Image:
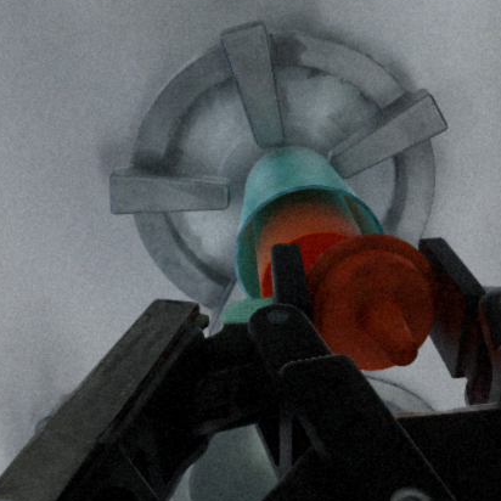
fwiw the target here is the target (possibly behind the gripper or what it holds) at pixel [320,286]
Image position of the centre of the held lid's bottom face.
[368, 301]
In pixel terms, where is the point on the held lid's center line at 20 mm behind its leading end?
[391, 334]
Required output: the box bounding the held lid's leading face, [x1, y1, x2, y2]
[297, 233, 434, 365]
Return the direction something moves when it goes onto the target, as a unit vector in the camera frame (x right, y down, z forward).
[-0.05, -0.38, 0.92]
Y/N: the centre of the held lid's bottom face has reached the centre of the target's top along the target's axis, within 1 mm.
no
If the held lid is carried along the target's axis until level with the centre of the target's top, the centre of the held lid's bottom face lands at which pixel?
[349, 256]
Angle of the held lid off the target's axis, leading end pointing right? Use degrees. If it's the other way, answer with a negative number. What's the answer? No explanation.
-5.7
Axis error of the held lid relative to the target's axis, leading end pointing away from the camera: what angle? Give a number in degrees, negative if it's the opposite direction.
5.7
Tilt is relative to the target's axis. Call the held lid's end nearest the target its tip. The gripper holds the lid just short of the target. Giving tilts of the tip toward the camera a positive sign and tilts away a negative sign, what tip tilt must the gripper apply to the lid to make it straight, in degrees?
+5.7°
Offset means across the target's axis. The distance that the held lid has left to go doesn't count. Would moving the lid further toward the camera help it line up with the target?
No
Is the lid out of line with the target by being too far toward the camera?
Yes
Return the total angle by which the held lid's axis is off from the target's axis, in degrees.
8.0
